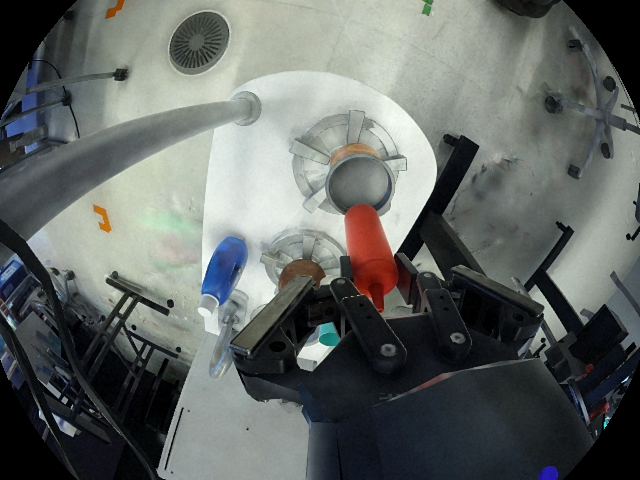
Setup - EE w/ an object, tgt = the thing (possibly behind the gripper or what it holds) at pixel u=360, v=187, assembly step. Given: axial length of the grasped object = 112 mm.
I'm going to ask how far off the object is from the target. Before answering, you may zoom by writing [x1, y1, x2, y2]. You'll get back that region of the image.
[220, 110, 480, 370]
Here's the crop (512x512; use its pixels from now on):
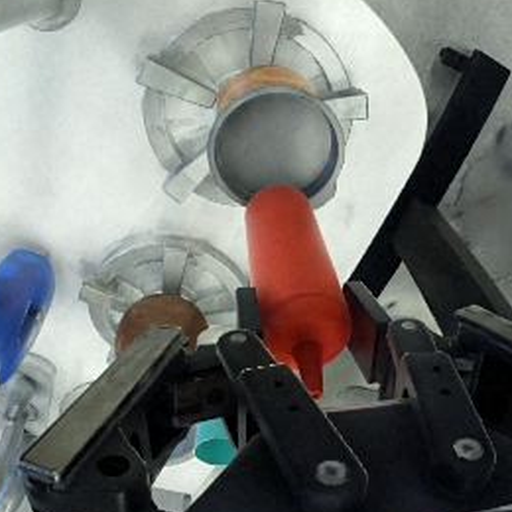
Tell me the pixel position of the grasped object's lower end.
(278, 215)
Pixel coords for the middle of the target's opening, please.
(277, 152)
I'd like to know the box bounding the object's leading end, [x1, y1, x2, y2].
[244, 184, 311, 244]
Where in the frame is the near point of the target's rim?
(261, 94)
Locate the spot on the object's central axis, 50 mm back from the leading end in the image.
(291, 275)
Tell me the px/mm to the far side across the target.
2.0
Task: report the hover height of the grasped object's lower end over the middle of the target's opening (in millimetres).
3.7 mm
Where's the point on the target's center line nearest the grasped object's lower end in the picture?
(277, 155)
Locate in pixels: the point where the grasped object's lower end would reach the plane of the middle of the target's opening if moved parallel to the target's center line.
(277, 211)
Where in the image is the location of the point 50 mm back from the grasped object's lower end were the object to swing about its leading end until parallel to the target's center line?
(291, 274)
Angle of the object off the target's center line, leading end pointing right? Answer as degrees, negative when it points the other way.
0
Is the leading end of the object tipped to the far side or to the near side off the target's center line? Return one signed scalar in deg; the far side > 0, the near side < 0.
0
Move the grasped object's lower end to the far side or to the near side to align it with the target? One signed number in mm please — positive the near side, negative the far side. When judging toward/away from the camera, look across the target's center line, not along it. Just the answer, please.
30.9
